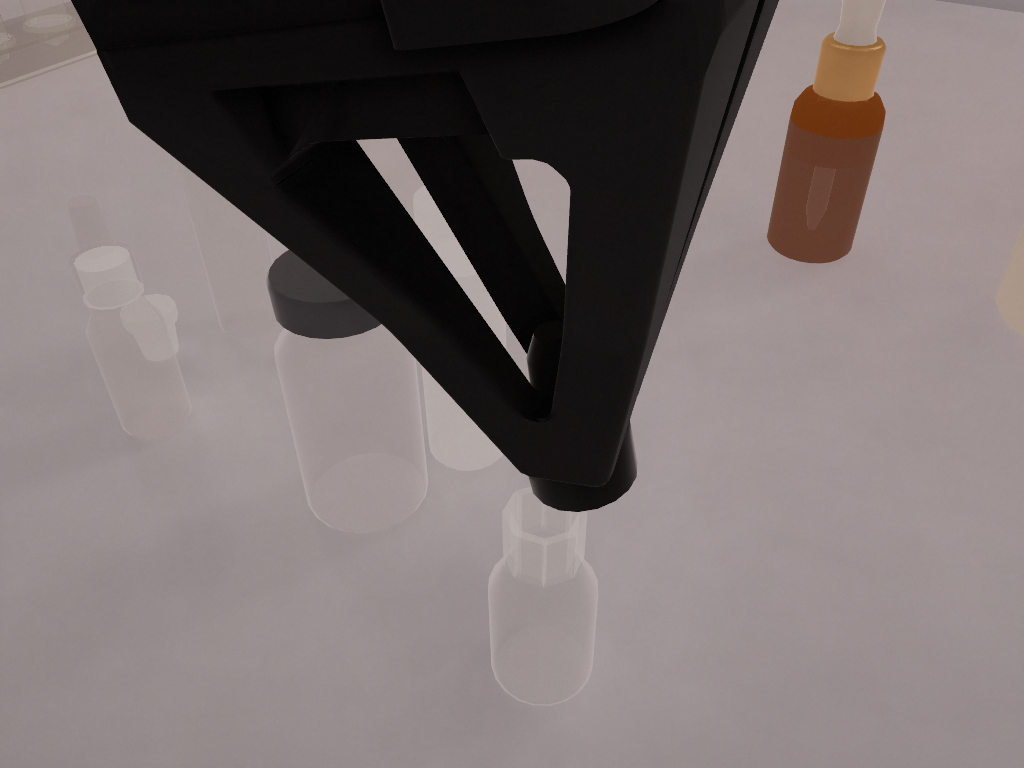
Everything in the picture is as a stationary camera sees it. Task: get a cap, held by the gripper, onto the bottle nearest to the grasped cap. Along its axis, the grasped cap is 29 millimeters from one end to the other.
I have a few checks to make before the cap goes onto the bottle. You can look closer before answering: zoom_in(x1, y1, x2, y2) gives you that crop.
zoom_in(400, 280, 710, 590)
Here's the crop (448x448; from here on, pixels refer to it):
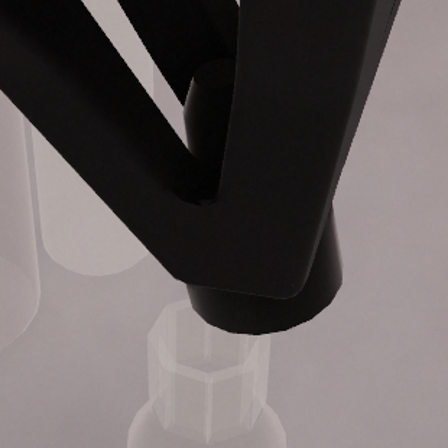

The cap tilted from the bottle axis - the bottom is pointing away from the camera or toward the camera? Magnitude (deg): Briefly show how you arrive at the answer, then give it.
If it were straight, the cap would be seen about 45° from end-on
It's seen about 49° from end-on
Its back end leans 49 - 45 = 4° away from the camera, so its bottom points toward the camera
So: 4° toward

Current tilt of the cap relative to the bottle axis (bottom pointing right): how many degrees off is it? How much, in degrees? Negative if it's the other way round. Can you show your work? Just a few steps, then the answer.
Bottom at (264, 279)
20 mm back along its center line: (235, 141)
If it were straight, that would be at (272, 145)
The difference has a component of 36.7 px left
At about 9.35 px/mm, that's 36.7 / 9.35 = 3.9 mm
Its back end leans asin(3.9 / 20) = 11° that way, so its bottom points right
So: 11

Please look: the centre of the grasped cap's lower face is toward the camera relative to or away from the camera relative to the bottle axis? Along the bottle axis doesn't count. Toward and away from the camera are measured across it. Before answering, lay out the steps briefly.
Bottom at (264, 279), bottle at (209, 335)
Gap along the axis ≈ 3.6 mm
Pushed straight on, it lands at (263, 301)
Its miss has a component of 36.8 px away from the camera
Scale that way ≈ 6.26 px/mm
Offset = 36.8 / 6.26 = 5.9 mm
So: away

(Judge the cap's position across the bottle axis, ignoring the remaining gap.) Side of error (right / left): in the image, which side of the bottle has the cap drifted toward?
Right

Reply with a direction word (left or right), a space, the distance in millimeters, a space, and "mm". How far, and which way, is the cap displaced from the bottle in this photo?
right 6.2 mm
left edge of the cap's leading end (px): (187, 287)
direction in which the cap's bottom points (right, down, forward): [0.20, 0.80, 0.56]
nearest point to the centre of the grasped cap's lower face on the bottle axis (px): (209, 313)
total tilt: 12°
